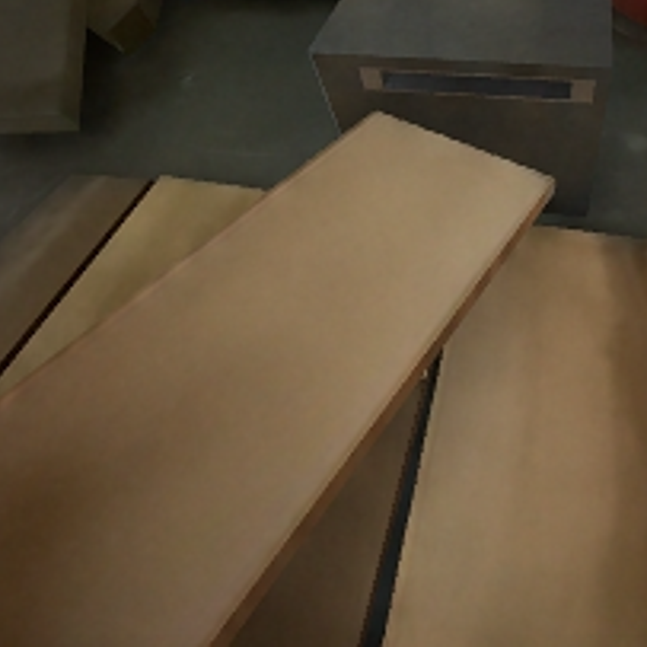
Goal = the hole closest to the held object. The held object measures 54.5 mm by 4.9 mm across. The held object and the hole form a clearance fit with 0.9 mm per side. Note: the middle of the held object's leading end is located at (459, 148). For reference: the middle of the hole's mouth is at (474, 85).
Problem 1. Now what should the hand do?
Swing the held object's back end 23° right, pivoting on its leading end. Then push it straight in.
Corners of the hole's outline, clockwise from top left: (379, 70), (572, 81), (570, 100), (384, 89)
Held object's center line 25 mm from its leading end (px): (399, 208)
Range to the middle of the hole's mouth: 14.8 cm
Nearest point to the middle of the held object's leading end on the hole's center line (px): (458, 147)
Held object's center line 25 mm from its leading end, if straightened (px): (440, 225)
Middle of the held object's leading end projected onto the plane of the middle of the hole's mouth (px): (475, 85)
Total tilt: 23°
